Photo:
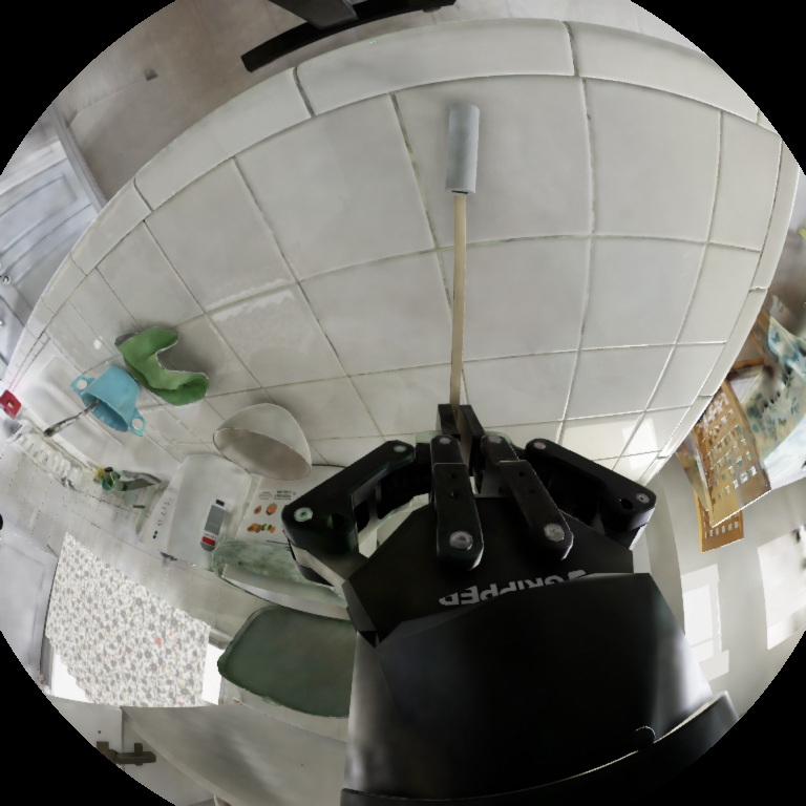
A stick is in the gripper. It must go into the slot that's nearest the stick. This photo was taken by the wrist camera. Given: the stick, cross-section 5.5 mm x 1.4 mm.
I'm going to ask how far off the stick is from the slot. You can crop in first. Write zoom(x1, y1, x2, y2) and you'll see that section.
zoom(420, 170, 530, 280)
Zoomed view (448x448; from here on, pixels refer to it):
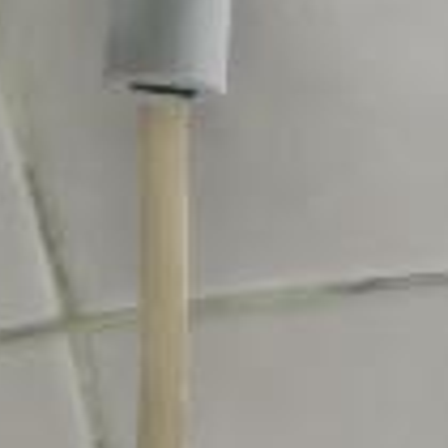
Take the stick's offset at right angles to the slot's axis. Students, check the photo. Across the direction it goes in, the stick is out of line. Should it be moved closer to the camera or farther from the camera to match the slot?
Farther
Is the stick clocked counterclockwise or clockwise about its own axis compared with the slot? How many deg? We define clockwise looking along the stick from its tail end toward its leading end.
Hard to tell from this view: probably between 23° clockwise and 20° counterclockwise. I'd look again from closer, or from another side.
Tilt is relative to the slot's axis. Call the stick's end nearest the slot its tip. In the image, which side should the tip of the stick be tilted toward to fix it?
Right
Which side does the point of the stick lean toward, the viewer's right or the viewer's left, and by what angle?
The viewer's left, 4°
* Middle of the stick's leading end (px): (161, 106)
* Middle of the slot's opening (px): (162, 89)
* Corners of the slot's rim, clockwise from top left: (131, 82), (197, 90), (193, 97), (129, 89)
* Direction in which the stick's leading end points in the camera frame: [0.00, -0.94, -0.35]
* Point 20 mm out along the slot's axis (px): (151, 240)
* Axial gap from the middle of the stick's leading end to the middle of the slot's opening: 3.1 mm
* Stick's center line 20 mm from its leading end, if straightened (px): (149, 261)
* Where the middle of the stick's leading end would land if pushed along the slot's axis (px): (163, 82)
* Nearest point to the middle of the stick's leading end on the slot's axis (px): (161, 112)
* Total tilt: 5°
